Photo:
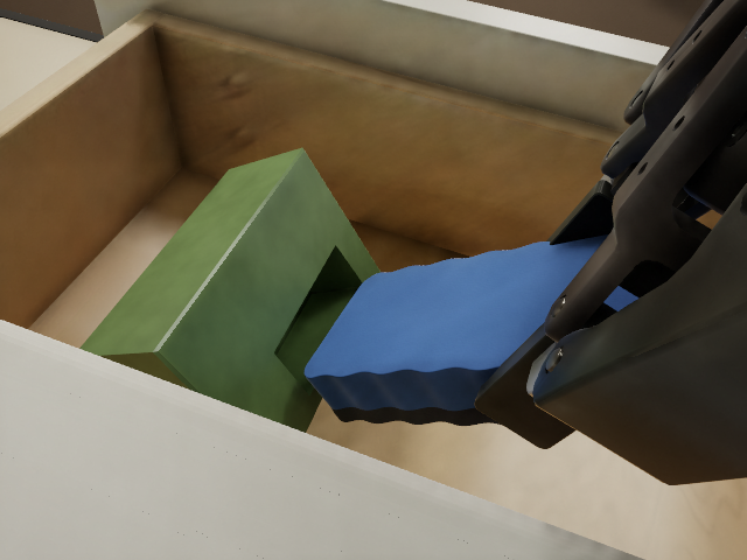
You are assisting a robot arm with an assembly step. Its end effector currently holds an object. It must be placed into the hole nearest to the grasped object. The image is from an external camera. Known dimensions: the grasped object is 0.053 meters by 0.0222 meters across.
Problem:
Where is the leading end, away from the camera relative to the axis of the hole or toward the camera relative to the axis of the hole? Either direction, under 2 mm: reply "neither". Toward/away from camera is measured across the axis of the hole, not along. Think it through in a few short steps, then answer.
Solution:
Leading end at [350, 344], hole at [323, 316]
Gap along the axis ≈ 10.7 mm
Pushed straight in, it lands at [327, 345]
Its miss has a component of 1.2 px away from the camera
Scale that way ≈ 1.73 px/mm
Offset = 1.2 / 1.73 = 0.7 mm
Final answer: neither
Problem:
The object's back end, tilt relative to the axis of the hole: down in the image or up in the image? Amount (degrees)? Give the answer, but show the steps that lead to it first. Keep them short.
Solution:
Leading end at [350, 344]
50 mm back along its center line: [469, 333]
If it were straight, that would be at [480, 336]
The difference has a component of 3.9 px up in the image
At about 3.3 px/mm, that's 3.9 / 3.3 = 1.2 mm
Its back end leans asin(1.2 / 50) = 1° that way, so its leading end points down in the image
Final answer: up, 1°
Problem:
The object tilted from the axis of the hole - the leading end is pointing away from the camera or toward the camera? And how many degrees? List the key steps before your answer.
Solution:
If it were straight, the object would be seen about 53° from end-on
It's seen about 46° from end-on
Its back end leans 53 - 46 = 7° toward the camera, so its leading end points away from the camera
Final answer: away, 7°
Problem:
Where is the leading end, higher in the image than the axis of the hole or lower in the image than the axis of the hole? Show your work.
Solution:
Leading end at [350, 344], hole at [323, 316]
Gap along the axis ≈ 10.7 mm
Pushed straight in, it lands at [327, 345]
Its miss has a component of 29.6 px down in the image
Scale that way ≈ 2.75 px/mm
Offset = 29.6 / 2.75 = 10.8 mm
Final answer: lower
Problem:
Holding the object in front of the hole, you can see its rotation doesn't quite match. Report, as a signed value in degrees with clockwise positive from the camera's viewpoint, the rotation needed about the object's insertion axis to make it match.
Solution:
-4 degrees
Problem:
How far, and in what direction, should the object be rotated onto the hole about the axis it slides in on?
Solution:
4 degrees counterclockwise
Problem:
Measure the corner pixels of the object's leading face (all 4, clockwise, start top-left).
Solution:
[364, 278], [394, 321], [336, 416], [299, 372]
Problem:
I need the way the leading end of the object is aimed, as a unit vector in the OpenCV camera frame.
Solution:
[-0.74, 0.13, 0.66]
